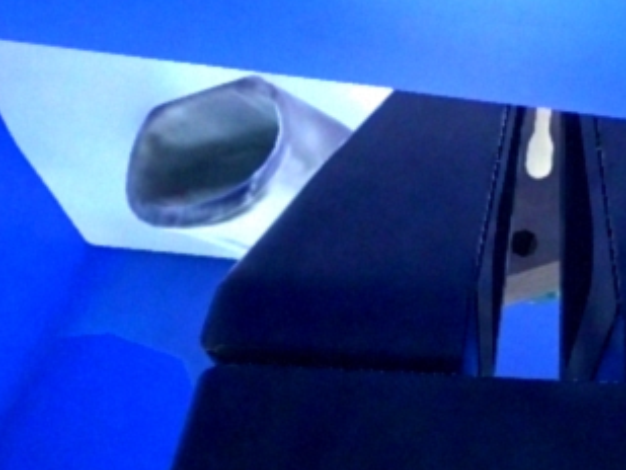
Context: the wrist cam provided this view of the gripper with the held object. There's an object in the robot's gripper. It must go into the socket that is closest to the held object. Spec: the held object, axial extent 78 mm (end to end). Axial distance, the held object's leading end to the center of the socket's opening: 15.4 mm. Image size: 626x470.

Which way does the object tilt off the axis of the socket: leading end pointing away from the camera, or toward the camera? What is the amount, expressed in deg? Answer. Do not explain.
1 deg toward

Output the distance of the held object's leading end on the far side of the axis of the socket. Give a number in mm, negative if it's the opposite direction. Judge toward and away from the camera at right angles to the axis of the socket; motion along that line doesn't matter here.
+7.4

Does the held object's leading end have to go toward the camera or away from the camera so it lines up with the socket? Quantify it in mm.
7.4 mm toward
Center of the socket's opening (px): (523, 243)
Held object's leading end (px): (538, 174)
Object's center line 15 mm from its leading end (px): (541, 132)
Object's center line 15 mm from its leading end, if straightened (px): (550, 136)
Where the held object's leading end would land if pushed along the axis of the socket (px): (526, 207)
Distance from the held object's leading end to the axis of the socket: 7.6 mm
